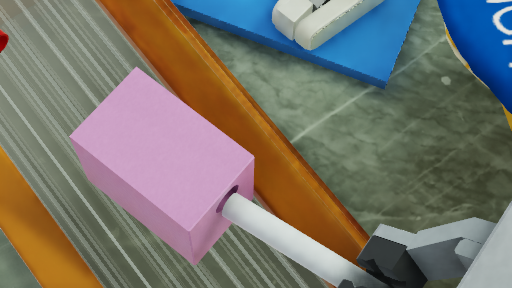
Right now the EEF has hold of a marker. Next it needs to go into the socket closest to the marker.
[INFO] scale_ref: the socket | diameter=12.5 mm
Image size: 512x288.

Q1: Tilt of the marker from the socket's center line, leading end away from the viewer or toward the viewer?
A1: Away
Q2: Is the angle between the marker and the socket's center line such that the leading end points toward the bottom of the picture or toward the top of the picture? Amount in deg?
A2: 6° down
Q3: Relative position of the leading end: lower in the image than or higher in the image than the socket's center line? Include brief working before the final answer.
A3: Leading end at [229, 204], socket at [227, 198]
Gap along the axis ≈ 1.7 mm
Pushed straight in, it lands at [226, 201]
Its miss has a component of 2.9 px toward the bottom of the picture
Scale that way ≈ 2.84 px/mm
Offset = 2.9 / 2.84 = 1.0 mm
Final answer: Lower
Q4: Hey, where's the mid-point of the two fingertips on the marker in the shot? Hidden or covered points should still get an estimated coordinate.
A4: [353, 279]
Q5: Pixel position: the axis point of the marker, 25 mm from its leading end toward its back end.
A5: [288, 240]
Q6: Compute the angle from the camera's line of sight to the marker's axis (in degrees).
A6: 71
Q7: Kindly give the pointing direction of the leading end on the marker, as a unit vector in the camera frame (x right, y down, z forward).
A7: [-0.81, -0.48, 0.33]
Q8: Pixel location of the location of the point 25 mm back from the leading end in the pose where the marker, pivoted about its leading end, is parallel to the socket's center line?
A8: [285, 247]
